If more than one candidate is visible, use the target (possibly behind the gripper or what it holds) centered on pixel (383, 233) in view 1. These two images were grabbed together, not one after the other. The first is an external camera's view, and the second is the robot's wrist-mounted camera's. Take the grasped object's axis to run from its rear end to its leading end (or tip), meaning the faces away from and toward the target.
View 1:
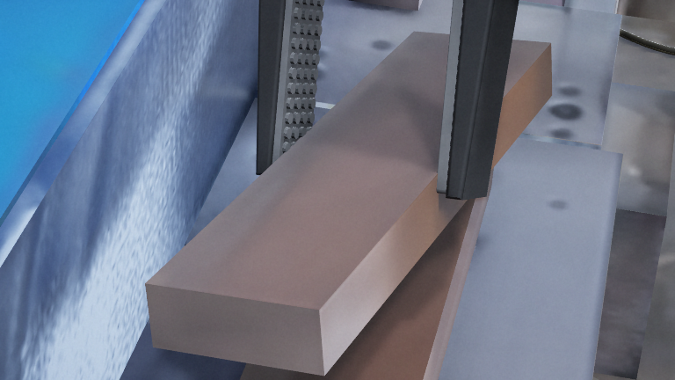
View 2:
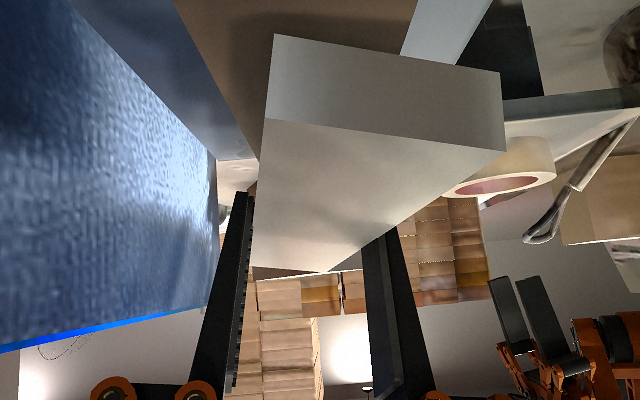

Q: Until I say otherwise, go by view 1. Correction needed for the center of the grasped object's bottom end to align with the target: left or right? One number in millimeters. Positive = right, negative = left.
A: 2.2
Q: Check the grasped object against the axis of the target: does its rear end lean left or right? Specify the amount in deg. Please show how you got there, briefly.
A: Leading end at (378, 205)
10 mm back along its center line: (375, 172)
If it were straight, that would be at (380, 174)
The difference has a component of 4.7 px left
At about 3.68 px/mm, that's 4.7 / 3.68 = 1.3 mm
Its rear end leans asin(1.3 / 10) = 7° that way, so its leading end points right
Answer: left, 7 deg
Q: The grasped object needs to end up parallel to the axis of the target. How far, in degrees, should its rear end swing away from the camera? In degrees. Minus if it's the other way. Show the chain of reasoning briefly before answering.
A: If it were straight, the grasped object would be seen about 56° from end-on
It's seen about 65° from end-on
Its rear end leans 65 - 56 = 9° away from the camera, so its leading end points towards the camera
Answer: -9
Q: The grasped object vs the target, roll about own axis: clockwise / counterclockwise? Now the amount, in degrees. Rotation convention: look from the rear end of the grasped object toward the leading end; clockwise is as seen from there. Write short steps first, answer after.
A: Across its leading end, its midline runs from (303, 195) to (455, 214)
Matched to the target, that would run from (298, 202) to (459, 208)
So it's rolled about 11° clockwise
Answer: clockwise, 11 deg
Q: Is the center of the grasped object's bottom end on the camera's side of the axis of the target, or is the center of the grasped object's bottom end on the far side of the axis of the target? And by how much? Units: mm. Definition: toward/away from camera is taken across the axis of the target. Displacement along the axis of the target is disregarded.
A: camera's side, 11.8 mm
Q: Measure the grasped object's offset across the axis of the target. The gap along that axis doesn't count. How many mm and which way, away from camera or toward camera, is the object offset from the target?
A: 11.8 mm toward the camera.
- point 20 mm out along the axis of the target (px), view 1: (388, 175)
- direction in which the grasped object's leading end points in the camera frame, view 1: [0.07, 0.90, 0.42]
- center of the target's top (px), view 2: (310, 141)
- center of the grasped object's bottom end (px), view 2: (314, 194)
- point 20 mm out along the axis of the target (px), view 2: (315, 193)
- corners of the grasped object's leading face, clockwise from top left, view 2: (274, 33), (499, 72), (327, 243), (251, 236)
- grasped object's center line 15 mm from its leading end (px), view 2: (312, 231)
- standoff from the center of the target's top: 17.6 mm
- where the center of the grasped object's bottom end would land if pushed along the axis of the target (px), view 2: (310, 151)
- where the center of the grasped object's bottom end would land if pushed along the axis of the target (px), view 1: (373, 257)
